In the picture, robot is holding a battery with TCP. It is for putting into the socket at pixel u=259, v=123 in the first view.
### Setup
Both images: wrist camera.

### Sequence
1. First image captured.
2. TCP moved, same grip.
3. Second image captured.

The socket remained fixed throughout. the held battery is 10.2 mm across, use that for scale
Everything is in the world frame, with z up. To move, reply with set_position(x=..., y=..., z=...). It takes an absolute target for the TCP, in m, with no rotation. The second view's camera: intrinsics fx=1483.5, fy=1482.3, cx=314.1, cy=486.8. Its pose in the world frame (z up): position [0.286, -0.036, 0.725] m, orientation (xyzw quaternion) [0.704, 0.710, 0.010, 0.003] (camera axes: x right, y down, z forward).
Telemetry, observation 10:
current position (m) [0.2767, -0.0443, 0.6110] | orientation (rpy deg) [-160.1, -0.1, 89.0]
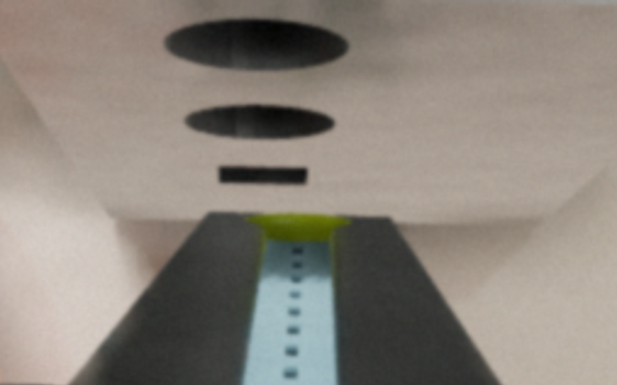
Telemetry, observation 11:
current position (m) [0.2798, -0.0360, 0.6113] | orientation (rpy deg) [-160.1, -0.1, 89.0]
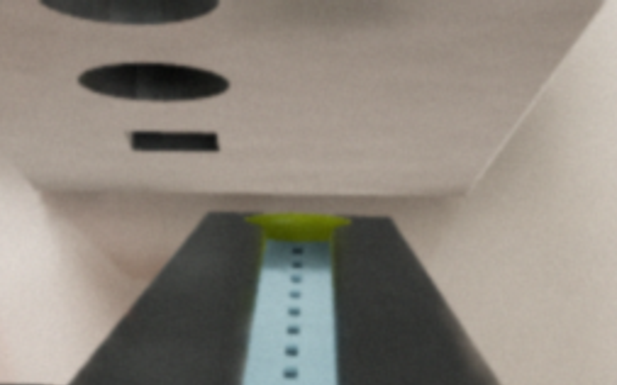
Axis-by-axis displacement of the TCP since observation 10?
[0.0031, 0.0083, 0.0003]

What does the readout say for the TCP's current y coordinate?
-0.0360

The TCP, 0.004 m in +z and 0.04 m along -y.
set_position(x=0.2798, y=-0.0760, z=0.6153)
